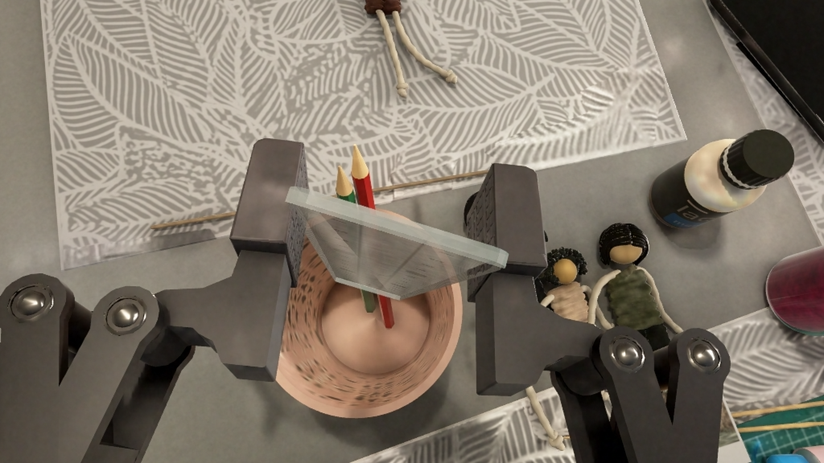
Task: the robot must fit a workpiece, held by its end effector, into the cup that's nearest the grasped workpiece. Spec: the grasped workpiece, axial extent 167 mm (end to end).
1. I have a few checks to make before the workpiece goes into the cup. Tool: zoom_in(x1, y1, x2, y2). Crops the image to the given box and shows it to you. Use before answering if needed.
zoom_in(160, 103, 520, 463)
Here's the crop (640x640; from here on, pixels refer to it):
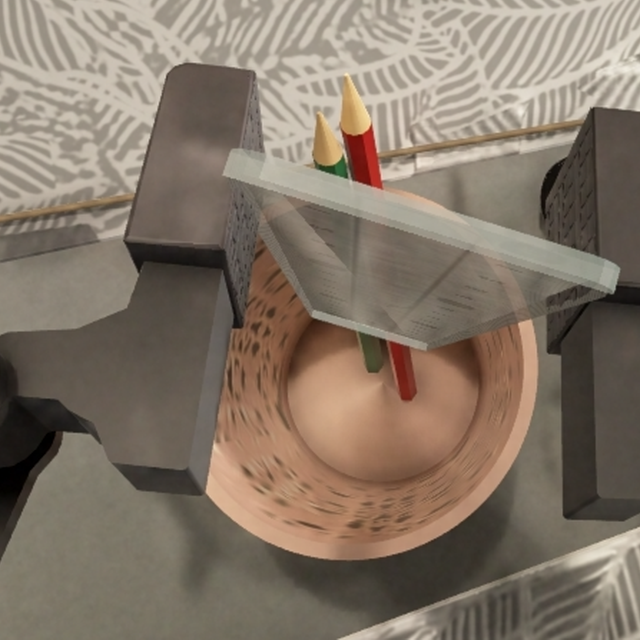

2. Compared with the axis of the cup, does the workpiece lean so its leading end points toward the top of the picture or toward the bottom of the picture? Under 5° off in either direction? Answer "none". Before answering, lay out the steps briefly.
Leading end at (369,330)
50 mm back along its center line: (375,318)
If it were straight, that would be at (348,306)
The difference has a component of 11.7 px toward the bottom of the picture
At about 5.09 px/mm, that's 11.7 / 5.09 = 2.3 mm
Its back end leans asin(2.3 / 50) = 3° that way, so its leading end points toward the top of the picture
=> none

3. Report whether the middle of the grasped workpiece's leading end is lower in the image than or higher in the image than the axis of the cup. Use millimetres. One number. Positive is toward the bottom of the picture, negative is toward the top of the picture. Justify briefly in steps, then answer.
Leading end at (369,330), cup at (351,364)
Gap along the axis ≈ 2.1 mm
Pushed straight in, it lands at (370,331)
Its miss has a component of 33.0 px toward the top of the picture
Scale that way ≈ 4.0 px/mm
Offset = 33.0 / 4.0 = 8.2 mm
=> -8.2

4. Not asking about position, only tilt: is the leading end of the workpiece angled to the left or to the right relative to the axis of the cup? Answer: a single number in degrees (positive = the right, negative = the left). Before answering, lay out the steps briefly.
Leading end at (369,330)
50 mm back along its center line: (375,318)
If it were straight, that would be at (348,306)
The difference has a component of 27.4 px to the right
At about 5.12 px/mm, that's 27.4 / 5.12 = 5.4 mm
Its back end leans asin(5.4 / 50) = 6° that way, so its leading end points to the left
=> -6

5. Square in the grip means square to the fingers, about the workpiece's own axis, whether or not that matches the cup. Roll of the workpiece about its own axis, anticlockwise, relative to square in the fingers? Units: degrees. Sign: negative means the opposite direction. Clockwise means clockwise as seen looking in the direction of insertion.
-12

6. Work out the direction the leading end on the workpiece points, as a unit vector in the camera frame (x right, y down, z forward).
[-0.11, 0.16, 0.98]

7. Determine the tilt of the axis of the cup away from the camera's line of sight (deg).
7

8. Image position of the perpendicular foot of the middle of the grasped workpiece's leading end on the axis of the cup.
(350,364)

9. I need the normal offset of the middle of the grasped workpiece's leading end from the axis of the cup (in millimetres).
9.4
